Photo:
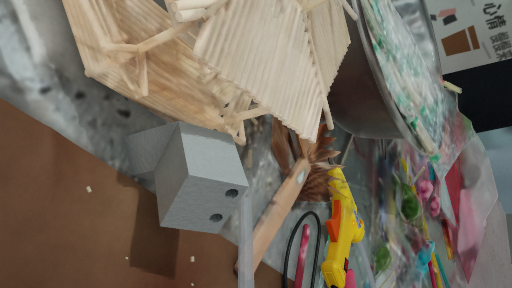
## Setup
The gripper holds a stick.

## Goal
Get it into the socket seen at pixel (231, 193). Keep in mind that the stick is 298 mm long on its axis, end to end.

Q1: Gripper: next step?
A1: Tilt the stick's tail end 10° right and 16° away from the camera, pivoting on its leading end. Move the stick 6.1 mm left and 8.6 mm toward the camera. Then guide it straight in.
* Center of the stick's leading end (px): (245, 201)
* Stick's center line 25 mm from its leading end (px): (245, 229)
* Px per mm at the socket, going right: 1.8
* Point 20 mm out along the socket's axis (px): (239, 221)
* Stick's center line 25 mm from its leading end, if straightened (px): (256, 236)
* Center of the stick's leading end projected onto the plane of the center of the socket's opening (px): (244, 200)
